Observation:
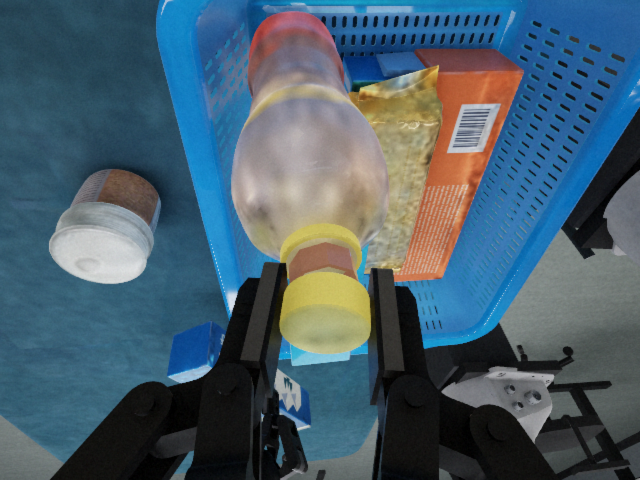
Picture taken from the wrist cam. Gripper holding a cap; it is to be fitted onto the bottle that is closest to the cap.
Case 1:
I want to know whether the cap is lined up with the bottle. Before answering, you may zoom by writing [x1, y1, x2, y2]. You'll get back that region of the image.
[270, 220, 410, 360]
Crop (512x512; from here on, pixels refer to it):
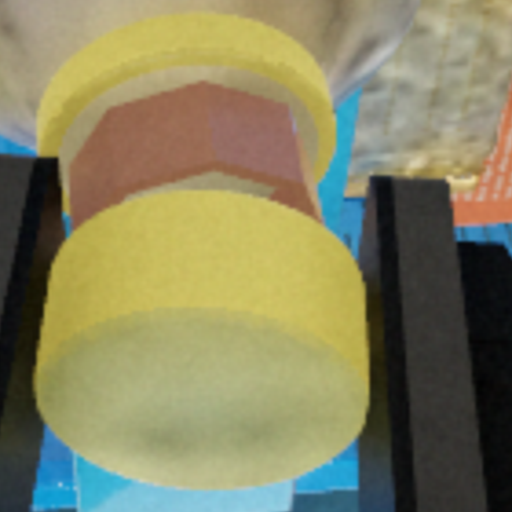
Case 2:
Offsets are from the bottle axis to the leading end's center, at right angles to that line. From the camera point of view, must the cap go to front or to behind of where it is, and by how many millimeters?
To front, 2.3 mm
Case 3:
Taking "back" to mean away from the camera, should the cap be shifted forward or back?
forward
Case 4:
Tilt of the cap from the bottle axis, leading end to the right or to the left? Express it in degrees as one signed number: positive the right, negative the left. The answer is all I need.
8
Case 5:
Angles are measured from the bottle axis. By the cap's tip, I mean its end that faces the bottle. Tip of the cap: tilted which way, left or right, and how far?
8° to the right
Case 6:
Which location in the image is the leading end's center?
(206, 284)
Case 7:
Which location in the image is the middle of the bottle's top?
(201, 245)
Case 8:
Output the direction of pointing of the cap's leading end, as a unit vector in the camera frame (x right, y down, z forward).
[0.05, -0.70, 0.71]
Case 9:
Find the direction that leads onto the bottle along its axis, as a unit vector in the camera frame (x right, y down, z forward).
[-0.10, -0.71, 0.70]
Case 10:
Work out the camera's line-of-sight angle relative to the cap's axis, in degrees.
54°
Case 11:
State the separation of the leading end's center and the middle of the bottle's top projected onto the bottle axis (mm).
2.8 mm
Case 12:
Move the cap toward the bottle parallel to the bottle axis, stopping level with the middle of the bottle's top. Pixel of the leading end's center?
(203, 260)
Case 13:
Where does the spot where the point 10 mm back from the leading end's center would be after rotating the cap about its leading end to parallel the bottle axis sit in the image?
(219, 376)
